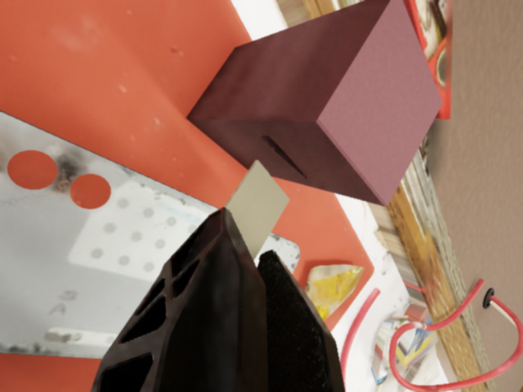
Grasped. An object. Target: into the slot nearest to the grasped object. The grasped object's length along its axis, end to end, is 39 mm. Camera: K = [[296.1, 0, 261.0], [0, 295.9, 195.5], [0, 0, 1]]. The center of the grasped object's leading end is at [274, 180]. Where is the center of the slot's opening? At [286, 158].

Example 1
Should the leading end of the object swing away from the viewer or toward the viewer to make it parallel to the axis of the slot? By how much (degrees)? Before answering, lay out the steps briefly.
If it were straight, the object would be seen about 77° from end-on
It's seen about 65° from end-on
Its back end leans 77 - 65 = 12° toward the viewer, so its leading end points away from the viewer
Final answer: Toward, 12 degrees
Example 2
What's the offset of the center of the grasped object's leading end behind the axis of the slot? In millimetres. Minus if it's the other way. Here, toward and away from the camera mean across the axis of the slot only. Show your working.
Leading end at [274, 180], slot at [286, 158]
Gap along the axis ≈ 7.8 mm
Pushed straight in, it lands at [286, 160]
Its miss has a component of 1.6 px away from the viewer
Scale that way ≈ 0.94 px/mm
Offset = 1.6 / 0.94 = 1.7 mm
Final answer: 1.7
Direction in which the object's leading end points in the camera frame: [0.50, -0.79, 0.36]
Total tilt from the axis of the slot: 13 degrees
